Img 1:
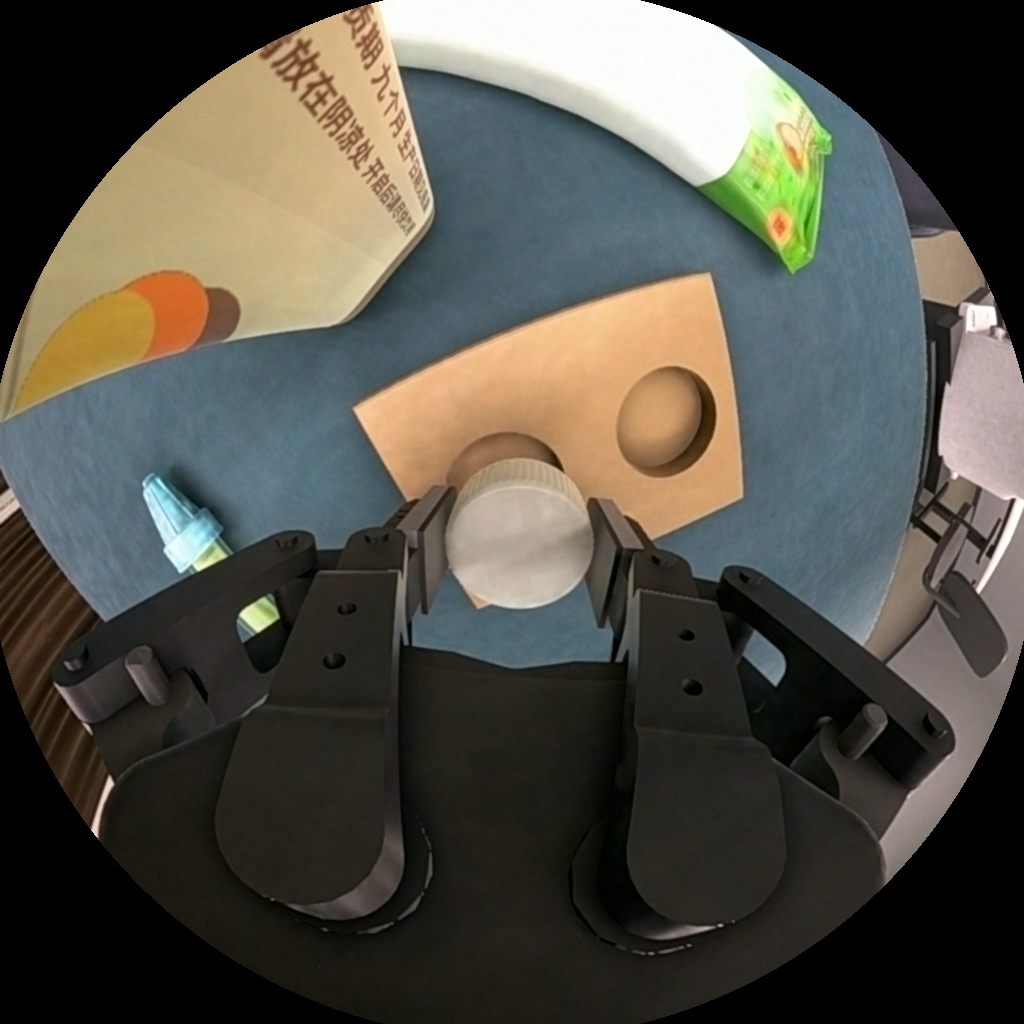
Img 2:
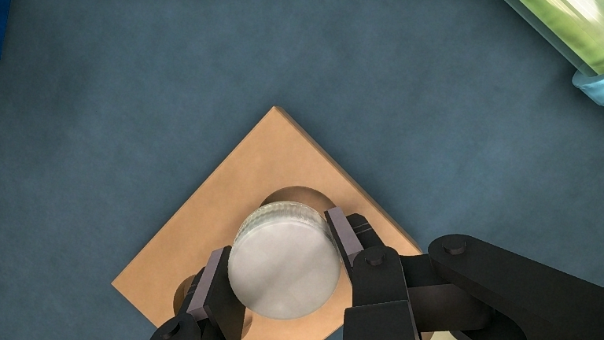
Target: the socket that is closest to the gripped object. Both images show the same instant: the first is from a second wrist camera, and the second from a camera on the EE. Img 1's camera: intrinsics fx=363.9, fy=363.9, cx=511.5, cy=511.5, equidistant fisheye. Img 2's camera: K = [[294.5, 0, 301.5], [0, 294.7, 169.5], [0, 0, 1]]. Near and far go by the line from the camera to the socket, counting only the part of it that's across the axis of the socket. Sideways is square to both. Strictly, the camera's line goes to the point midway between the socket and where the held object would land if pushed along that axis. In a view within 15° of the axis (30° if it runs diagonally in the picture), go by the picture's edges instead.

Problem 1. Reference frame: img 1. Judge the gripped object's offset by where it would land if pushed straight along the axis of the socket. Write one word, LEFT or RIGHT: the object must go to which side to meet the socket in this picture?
LEFT
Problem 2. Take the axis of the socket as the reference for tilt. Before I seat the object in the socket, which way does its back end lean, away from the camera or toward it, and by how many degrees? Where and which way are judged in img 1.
Toward the camera, by 7.1 degrees.
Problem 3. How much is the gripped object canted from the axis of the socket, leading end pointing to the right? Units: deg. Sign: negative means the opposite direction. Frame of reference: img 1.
7.1
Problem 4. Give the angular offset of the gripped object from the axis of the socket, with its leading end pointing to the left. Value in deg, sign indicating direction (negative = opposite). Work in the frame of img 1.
-7.1
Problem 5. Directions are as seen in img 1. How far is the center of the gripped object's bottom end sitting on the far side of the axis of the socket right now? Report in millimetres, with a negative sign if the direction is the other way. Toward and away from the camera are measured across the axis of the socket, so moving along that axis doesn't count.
1.5
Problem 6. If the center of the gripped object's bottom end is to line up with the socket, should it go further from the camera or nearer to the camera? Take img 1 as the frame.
nearer
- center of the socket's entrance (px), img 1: [506, 490]
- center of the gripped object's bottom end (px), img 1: [520, 521]
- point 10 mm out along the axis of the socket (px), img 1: [509, 504]
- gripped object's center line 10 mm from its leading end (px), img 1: [519, 537]
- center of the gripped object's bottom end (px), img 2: [285, 248]
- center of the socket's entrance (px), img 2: [298, 230]
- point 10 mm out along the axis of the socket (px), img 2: [295, 238]
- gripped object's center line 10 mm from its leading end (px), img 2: [285, 260]
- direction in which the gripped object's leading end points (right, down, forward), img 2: [-0.05, -0.20, 0.98]
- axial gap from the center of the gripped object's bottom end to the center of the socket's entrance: 19.9 mm
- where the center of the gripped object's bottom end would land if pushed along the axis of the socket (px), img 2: [292, 230]
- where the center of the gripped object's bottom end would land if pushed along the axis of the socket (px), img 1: [512, 492]
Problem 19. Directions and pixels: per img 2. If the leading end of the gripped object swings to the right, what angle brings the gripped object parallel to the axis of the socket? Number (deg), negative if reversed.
9.9
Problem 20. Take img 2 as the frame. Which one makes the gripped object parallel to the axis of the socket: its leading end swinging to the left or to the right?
right
